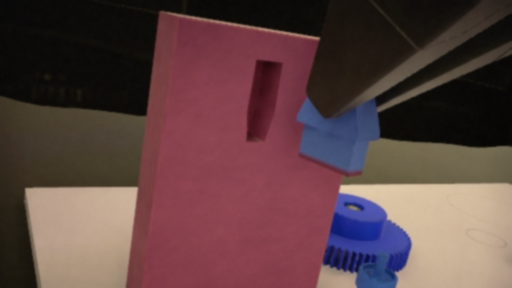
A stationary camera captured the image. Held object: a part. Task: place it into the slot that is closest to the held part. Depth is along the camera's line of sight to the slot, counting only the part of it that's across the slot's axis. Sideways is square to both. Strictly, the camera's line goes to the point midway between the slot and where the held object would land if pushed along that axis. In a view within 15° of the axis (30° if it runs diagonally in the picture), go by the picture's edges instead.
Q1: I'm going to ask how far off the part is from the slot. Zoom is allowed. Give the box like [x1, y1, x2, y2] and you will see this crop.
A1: [240, 0, 430, 190]
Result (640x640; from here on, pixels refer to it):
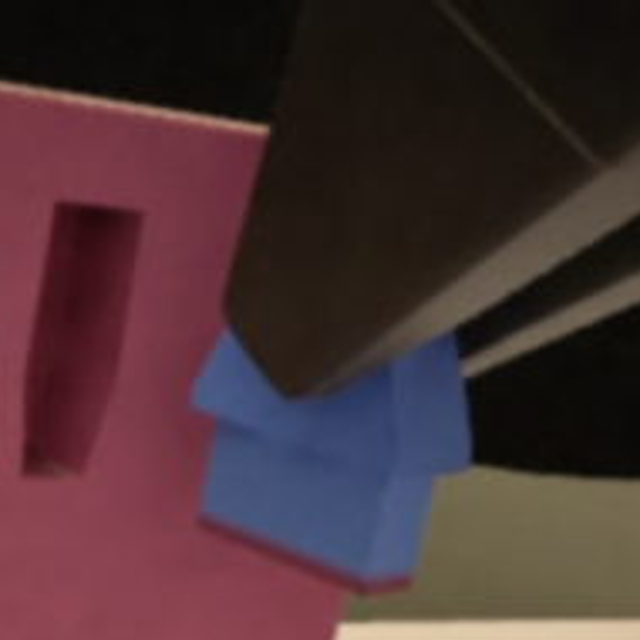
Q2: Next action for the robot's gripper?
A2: Tilt the part's rear end 6° down in the image and 14° towards the camera, pivoting on its leading end. Move the part 3.8 mm down in the image and 1.6 mm towards the camera. Then slide it straight in.
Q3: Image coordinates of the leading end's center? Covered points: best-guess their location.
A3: (231, 374)
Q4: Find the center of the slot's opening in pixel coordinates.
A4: (76, 345)
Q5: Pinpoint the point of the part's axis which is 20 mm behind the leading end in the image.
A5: (424, 435)
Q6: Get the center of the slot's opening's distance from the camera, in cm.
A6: 15.9 cm
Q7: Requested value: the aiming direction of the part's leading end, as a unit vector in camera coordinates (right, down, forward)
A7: [-0.66, -0.28, 0.70]
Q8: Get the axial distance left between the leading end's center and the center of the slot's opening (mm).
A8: 22.4 mm
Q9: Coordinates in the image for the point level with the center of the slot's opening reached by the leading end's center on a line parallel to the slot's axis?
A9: (107, 316)
